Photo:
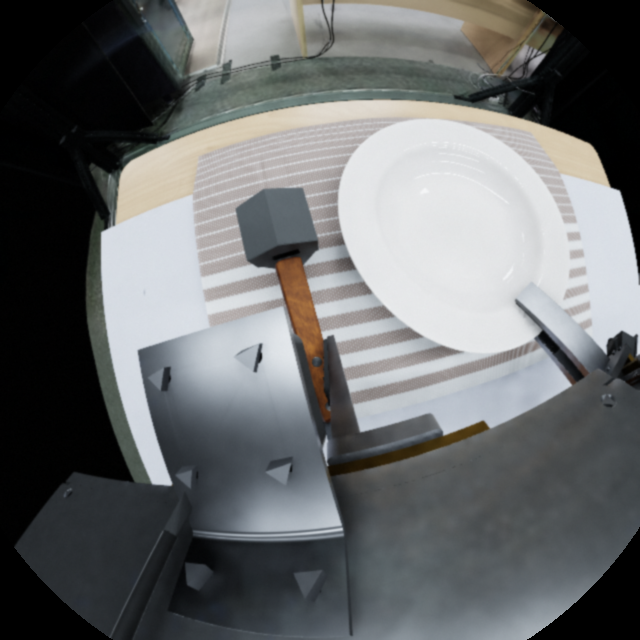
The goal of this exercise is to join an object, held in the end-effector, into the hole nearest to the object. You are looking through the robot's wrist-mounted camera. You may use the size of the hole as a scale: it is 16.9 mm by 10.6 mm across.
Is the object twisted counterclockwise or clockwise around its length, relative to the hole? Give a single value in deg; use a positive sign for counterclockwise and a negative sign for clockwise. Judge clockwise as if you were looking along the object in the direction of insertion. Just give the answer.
-8
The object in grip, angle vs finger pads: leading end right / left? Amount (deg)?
Left, 1°
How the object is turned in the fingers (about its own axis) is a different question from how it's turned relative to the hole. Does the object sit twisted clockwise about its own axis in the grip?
Yes
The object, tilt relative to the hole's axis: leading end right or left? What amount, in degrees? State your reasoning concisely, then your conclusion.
Leading end at [286, 260]
50 mm back along its center line: [310, 342]
If it were straight, that would be at [309, 343]
The difference has a component of 1.0 px right
At about 1.74 px/mm, that's 1.0 / 1.74 = 0.6 mm
Its back end leans asin(0.6 / 50) = 1° that way, so its leading end points left
Final answer: Left, 1°
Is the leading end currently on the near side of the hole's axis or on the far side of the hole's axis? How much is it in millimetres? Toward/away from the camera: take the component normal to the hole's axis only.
Hard to tell from this view: somewhere between 2.0 mm to the near side and 9.0 mm to the far side. A closer look or another angle would help.
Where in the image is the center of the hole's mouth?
[285, 255]
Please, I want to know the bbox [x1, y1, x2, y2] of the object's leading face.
[274, 254, 299, 265]
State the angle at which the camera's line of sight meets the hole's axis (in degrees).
76°
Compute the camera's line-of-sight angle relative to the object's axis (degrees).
76°
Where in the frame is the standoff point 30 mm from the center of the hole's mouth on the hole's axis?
[298, 305]
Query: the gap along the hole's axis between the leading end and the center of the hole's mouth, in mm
2.7 mm
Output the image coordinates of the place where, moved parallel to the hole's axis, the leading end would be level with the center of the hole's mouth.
[285, 255]
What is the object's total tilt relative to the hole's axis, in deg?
2°
